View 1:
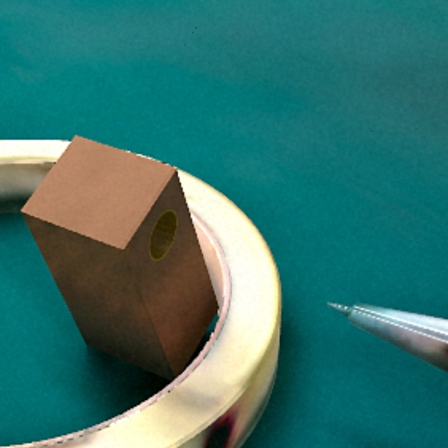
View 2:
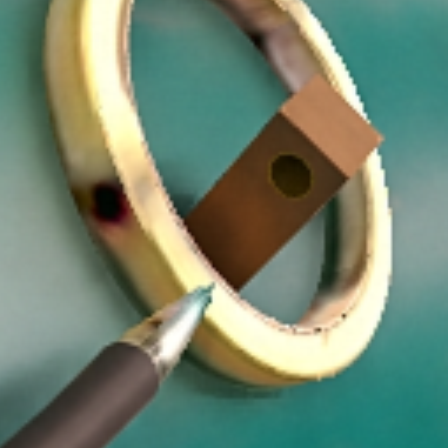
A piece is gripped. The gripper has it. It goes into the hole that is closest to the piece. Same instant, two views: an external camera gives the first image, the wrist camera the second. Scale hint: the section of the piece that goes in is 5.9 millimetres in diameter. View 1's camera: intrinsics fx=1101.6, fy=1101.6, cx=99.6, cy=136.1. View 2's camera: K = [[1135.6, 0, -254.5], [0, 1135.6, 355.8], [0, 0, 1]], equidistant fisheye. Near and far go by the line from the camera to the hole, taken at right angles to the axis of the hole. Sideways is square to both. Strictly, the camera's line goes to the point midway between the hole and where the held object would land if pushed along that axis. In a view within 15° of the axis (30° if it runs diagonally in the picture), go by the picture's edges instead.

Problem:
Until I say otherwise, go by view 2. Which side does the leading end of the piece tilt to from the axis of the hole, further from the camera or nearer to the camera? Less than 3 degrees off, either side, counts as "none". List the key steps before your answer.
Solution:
Leading end at (213, 284)
30 mm back along its center line: (116, 385)
If it were straight, that would be at (114, 386)
The difference has a component of 2.6 px nearer to the camera
At about 5.29 px/mm, that's 2.6 / 5.29 = 0.5 mm
Its tail end leans asin(0.5 / 30) = 1° that way, so its leading end points further from the camera
Final answer: none

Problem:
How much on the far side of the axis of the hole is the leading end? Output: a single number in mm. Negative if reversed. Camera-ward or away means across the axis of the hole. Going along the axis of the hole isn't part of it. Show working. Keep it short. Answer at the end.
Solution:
View 2: leading end at (213, 284), hole at (290, 175)
View 1: leading end at (328, 303), hole at (163, 235)
Let g be the gap along the axis, d the offset away from view 2's camera, and s the offset downward in view 2
s ≈ 3.0 mm
In view 2 it looks 19.8 mm out along the axis: 0.53 g + 0.85 d - 0.01 s = 19.8
In view 1 it looks 25.7 mm out along the axis: 0.9 g + 0.38 d + 0.21 s = 25.7
Solving: g = 24.4 mm, d = 8.1 mm
Final answer: 8.1

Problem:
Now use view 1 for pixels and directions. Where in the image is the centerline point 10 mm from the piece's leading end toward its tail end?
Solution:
(395, 327)

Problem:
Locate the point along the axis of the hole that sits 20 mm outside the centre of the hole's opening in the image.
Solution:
(285, 279)

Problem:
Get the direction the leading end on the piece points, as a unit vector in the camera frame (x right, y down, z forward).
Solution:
[-0.82, -0.25, 0.51]

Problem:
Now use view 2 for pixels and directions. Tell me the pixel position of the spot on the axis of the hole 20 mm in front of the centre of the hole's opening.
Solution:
(241, 226)

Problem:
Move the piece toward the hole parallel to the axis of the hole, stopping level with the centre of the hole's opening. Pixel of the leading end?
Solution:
(275, 219)

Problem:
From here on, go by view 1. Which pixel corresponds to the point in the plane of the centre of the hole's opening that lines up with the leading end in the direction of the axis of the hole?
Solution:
(183, 251)
